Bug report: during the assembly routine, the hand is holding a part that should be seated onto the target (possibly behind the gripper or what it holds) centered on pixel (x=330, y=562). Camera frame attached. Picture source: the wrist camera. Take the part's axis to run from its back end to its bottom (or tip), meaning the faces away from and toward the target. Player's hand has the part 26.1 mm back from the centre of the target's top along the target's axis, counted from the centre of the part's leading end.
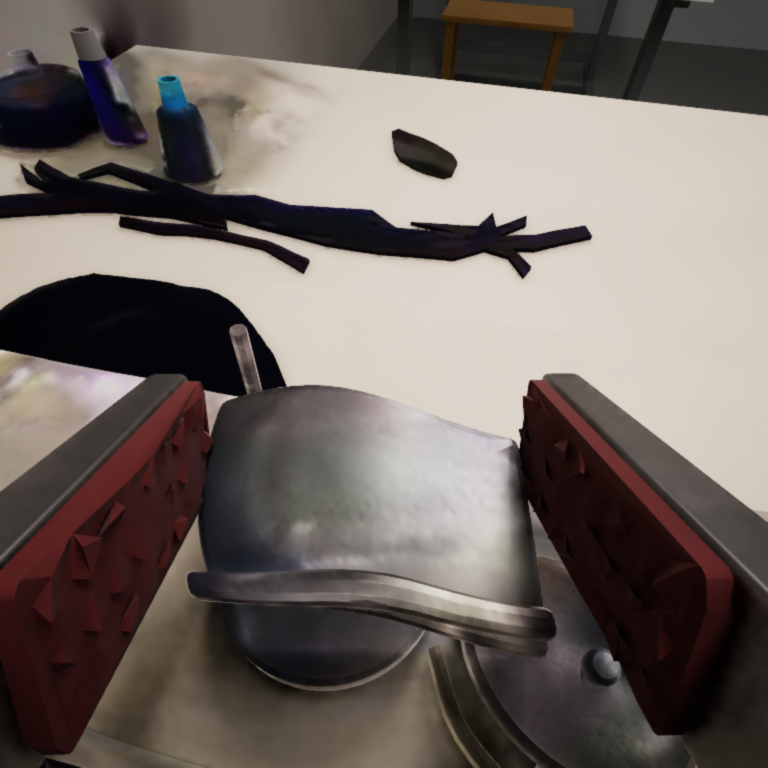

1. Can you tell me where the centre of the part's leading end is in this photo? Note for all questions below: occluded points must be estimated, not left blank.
(373, 500)

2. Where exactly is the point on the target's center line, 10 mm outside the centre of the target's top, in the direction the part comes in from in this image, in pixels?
(326, 542)

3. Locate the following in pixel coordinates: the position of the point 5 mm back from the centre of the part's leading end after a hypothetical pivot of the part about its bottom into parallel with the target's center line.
(373, 484)

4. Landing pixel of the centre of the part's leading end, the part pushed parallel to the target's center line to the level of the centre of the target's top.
(373, 563)

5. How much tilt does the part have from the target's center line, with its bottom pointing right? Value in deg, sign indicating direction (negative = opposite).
1

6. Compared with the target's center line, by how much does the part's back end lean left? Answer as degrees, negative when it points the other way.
1

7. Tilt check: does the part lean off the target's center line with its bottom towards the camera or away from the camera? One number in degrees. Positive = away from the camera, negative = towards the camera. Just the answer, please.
16

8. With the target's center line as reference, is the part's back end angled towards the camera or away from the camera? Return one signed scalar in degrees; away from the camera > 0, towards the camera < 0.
-16

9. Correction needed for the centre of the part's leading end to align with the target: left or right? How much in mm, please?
left, 8 mm
